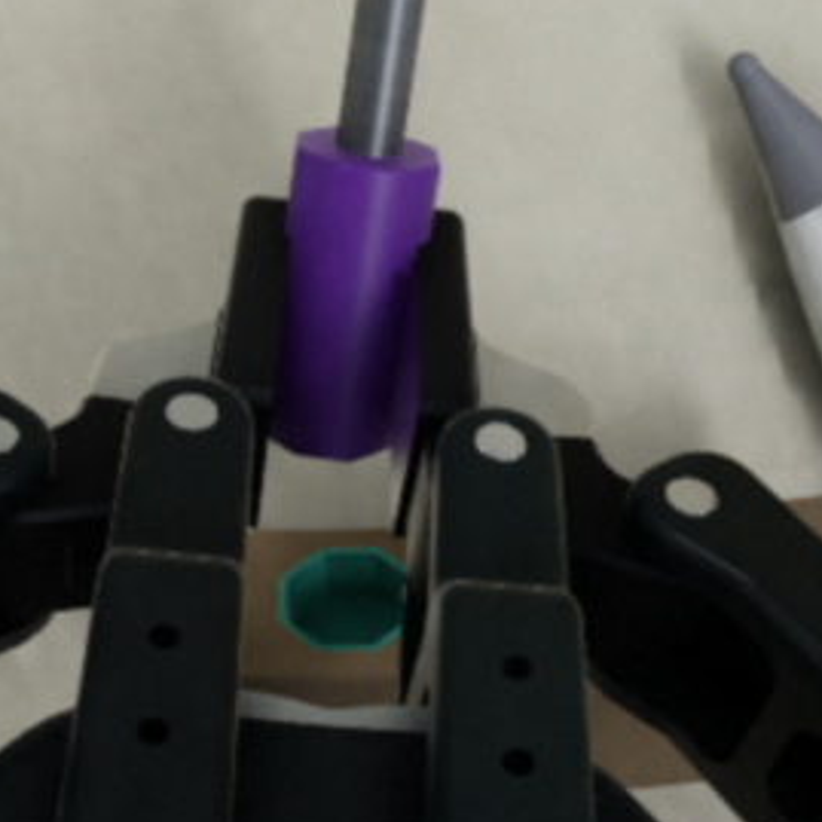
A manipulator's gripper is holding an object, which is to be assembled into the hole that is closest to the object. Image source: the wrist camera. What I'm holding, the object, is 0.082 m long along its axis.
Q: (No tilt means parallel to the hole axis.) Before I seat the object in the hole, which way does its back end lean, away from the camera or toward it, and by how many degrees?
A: Away from the camera, by 14 degrees.

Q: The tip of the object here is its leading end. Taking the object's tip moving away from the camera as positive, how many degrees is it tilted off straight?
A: -14°

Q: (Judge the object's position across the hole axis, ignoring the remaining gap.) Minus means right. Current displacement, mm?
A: 2.0 mm

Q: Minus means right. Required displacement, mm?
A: -2.0 mm

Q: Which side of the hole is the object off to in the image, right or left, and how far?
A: Left, 2.0 mm

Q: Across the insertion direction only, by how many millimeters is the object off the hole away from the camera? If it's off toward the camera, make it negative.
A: -2.4 mm

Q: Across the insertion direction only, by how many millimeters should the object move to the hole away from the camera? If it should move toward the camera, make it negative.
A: +2.4 mm

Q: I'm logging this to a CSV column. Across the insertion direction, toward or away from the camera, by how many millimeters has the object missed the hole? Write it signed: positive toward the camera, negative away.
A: 2.4

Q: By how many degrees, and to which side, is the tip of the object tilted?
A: 11° to the left

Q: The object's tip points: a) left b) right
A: a
